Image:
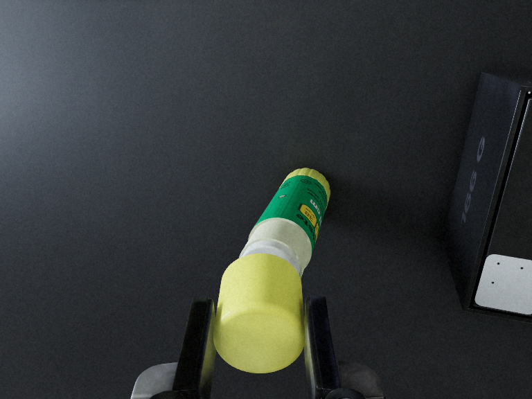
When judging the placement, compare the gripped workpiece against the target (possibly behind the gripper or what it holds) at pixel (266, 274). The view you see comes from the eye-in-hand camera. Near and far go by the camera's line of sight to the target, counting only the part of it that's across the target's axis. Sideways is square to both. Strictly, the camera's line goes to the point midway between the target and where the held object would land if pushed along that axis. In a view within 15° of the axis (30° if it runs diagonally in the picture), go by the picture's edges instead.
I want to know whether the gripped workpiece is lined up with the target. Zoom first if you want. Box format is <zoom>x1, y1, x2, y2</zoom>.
<zoom>190, 220, 330, 360</zoom>
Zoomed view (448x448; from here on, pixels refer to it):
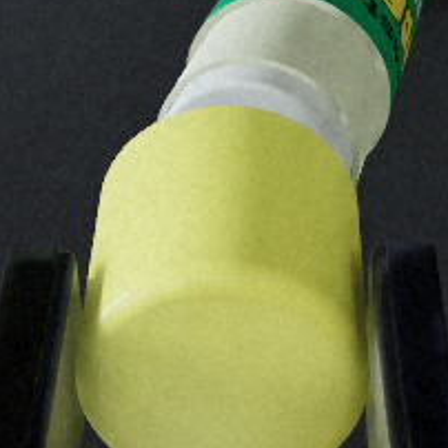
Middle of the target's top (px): (246, 172)
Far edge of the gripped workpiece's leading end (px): (183, 304)
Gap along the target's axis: 9.9 mm
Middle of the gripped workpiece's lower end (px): (228, 212)
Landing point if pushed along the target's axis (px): (247, 173)

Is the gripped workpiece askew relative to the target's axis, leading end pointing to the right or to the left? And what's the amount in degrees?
Left, 14 degrees

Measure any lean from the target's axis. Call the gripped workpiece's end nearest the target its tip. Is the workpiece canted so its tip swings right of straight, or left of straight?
Left
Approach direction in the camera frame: [0.22, -0.32, 0.92]

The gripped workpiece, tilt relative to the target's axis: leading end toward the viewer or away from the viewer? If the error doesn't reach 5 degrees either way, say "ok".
ok

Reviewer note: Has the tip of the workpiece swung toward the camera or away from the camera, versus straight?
The tip has swung 3° toward the camera.
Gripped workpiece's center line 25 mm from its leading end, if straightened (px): (172, 330)
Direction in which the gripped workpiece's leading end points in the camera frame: [0.02, -0.46, 0.89]
